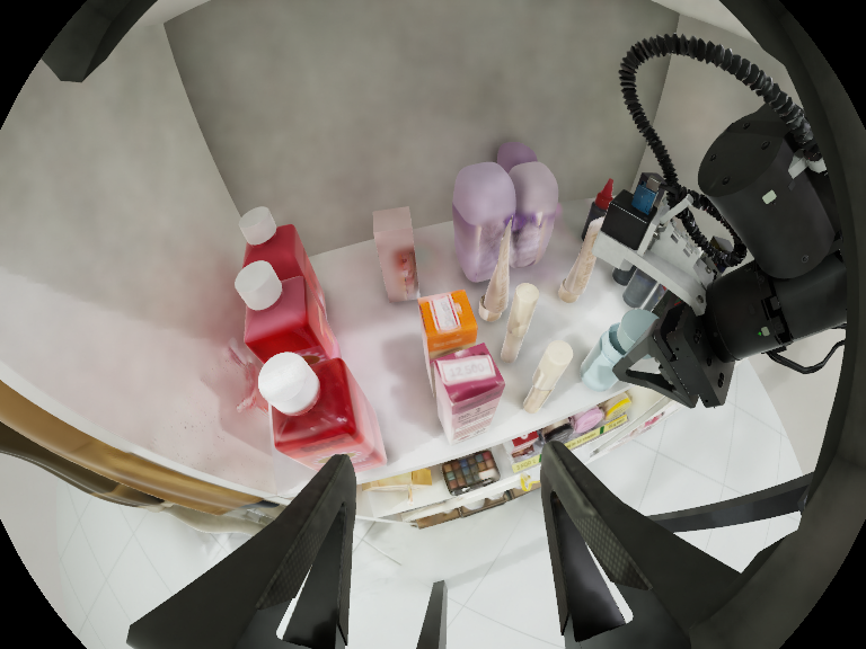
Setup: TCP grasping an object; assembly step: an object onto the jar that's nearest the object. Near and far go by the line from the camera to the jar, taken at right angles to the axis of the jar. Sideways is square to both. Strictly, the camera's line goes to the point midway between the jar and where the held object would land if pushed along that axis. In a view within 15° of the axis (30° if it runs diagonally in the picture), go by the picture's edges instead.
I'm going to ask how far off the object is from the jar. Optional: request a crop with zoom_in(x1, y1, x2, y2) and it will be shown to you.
zoom_in(580, 300, 700, 420)
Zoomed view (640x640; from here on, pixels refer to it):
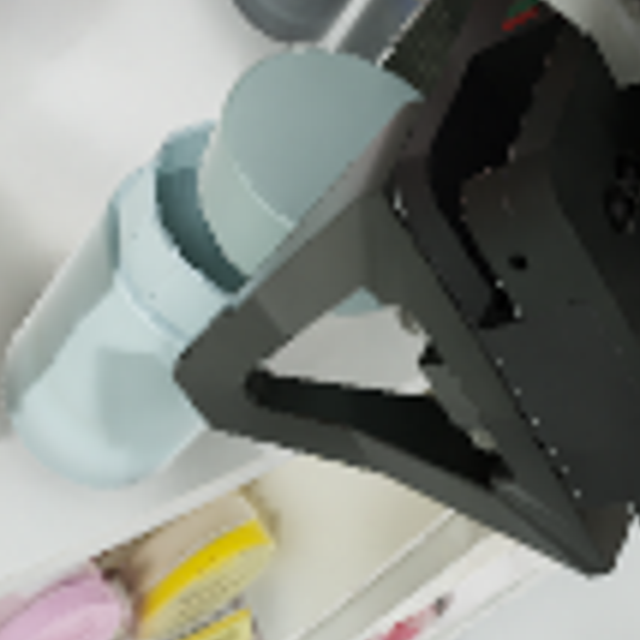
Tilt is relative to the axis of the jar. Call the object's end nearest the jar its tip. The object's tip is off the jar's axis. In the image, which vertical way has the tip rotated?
Down
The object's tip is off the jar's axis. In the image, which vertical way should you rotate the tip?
Up
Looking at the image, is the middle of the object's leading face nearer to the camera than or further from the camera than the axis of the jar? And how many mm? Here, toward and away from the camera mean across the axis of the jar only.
1.9 mm further
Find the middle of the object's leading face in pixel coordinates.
[316, 211]
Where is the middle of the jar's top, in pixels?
[242, 211]
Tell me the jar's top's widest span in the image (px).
212
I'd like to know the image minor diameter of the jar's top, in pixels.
158
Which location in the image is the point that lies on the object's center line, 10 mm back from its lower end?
[336, 170]
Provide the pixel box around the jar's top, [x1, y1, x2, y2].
[147, 120, 333, 308]
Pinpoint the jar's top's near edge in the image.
[189, 275]
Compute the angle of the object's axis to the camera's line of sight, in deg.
45.3
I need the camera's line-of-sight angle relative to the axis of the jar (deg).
42.8
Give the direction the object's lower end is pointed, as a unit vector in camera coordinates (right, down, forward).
[0.14, 0.67, 0.73]
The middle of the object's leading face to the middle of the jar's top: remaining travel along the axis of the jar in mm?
9.7 mm
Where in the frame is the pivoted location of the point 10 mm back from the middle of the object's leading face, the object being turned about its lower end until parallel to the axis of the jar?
[344, 177]
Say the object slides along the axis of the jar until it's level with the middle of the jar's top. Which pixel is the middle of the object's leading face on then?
[290, 243]
